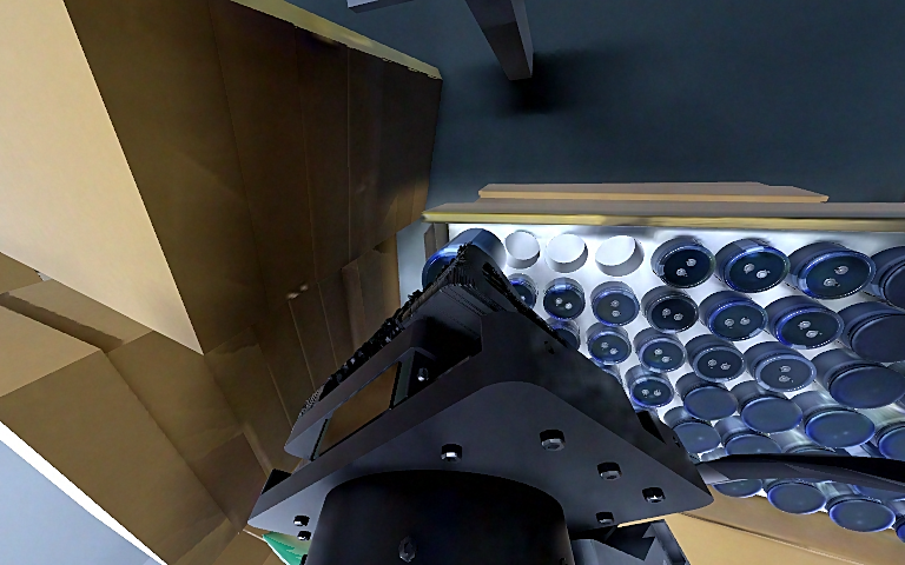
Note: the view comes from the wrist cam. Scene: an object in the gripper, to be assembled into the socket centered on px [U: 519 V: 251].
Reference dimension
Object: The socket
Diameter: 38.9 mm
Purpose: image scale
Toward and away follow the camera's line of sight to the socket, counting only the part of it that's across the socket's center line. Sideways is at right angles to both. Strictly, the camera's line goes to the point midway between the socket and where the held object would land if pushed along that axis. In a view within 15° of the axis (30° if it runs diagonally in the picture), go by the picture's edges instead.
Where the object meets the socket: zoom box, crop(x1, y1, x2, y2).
crop(390, 130, 580, 320)
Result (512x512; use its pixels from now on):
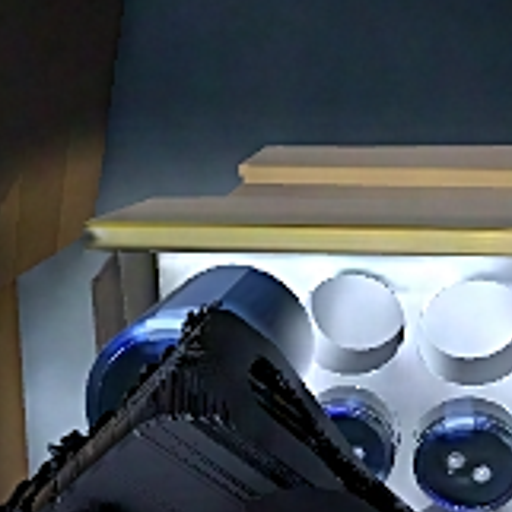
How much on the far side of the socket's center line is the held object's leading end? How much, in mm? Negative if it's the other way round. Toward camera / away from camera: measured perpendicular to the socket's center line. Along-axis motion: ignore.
-16.3
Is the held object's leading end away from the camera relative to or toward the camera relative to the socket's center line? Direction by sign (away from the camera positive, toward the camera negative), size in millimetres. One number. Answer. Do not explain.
-16.3
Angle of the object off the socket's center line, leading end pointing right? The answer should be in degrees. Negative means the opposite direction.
-0.3
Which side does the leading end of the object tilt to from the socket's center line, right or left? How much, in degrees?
Left, 0.3°
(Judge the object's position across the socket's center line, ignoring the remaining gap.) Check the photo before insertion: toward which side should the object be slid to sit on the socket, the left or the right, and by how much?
The right, 27.4 mm
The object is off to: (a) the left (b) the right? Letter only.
a
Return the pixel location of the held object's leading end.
(236, 340)
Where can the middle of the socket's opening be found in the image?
(350, 326)
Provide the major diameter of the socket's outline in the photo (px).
108 px
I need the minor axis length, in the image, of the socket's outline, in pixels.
100 px
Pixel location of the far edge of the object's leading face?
(204, 402)
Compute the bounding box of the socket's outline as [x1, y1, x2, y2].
[298, 275, 405, 376]
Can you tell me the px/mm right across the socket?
2.7
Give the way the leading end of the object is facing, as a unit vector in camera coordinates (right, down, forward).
[0.30, -0.37, 0.88]
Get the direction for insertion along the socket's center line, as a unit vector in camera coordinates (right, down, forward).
[0.31, -0.37, 0.87]
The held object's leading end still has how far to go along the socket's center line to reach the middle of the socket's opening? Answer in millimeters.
Hard to tell from this far: about 100 to 131 mm. A closer look would settle it.
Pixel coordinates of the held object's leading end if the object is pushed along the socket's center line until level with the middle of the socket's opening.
(305, 254)
